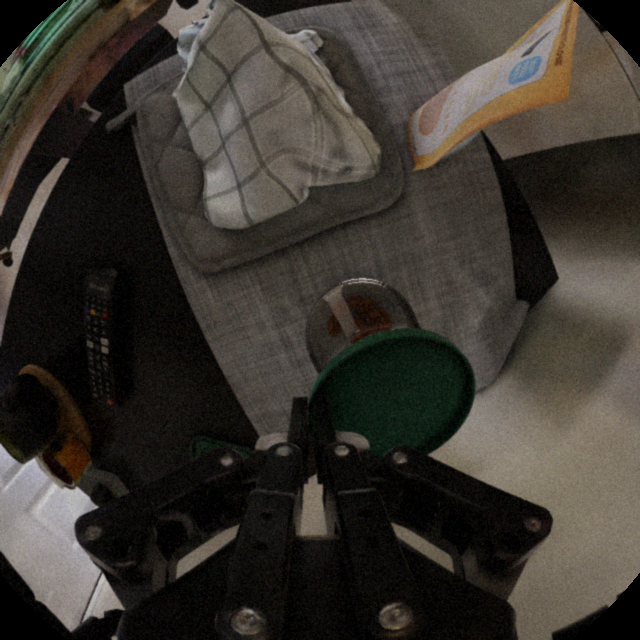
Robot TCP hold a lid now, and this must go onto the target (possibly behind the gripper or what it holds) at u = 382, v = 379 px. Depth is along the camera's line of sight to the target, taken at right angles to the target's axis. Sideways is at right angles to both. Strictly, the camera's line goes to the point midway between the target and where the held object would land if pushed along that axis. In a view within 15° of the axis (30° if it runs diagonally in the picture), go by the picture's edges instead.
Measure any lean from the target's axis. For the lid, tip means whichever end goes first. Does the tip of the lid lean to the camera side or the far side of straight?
It leans to the camera side, by 4°.

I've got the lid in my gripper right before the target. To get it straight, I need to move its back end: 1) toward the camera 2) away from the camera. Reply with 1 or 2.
1

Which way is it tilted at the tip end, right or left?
right

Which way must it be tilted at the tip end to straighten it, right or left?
left

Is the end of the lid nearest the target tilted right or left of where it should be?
right
